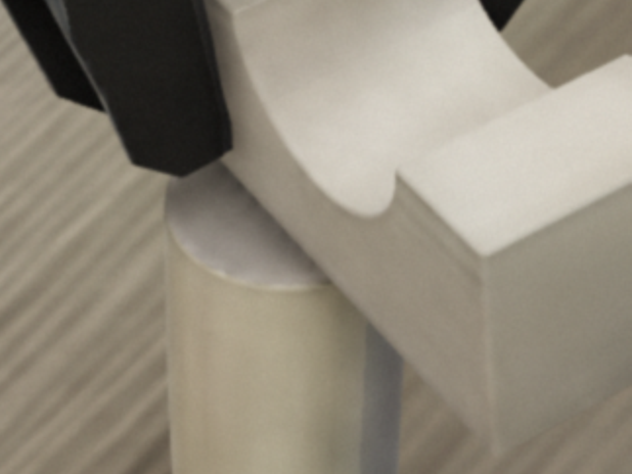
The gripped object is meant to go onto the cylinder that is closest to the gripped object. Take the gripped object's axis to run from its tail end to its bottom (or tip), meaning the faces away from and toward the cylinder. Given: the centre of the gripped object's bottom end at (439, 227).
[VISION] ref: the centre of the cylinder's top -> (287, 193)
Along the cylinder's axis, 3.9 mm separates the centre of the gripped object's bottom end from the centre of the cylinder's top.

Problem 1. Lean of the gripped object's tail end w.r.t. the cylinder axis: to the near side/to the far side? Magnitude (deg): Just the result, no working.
near side, 0.9°
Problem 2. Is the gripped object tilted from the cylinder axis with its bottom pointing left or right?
right
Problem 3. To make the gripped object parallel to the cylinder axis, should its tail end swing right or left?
right
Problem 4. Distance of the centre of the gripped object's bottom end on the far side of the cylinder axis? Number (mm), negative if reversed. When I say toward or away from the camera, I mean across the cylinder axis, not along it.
-9
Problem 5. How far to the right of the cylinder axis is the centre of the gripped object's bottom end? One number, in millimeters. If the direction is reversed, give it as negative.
17
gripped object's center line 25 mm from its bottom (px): (425, 60)
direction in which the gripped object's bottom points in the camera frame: [0.18, 0.77, 0.61]
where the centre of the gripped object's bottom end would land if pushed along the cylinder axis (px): (438, 251)
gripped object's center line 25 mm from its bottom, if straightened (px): (447, 57)
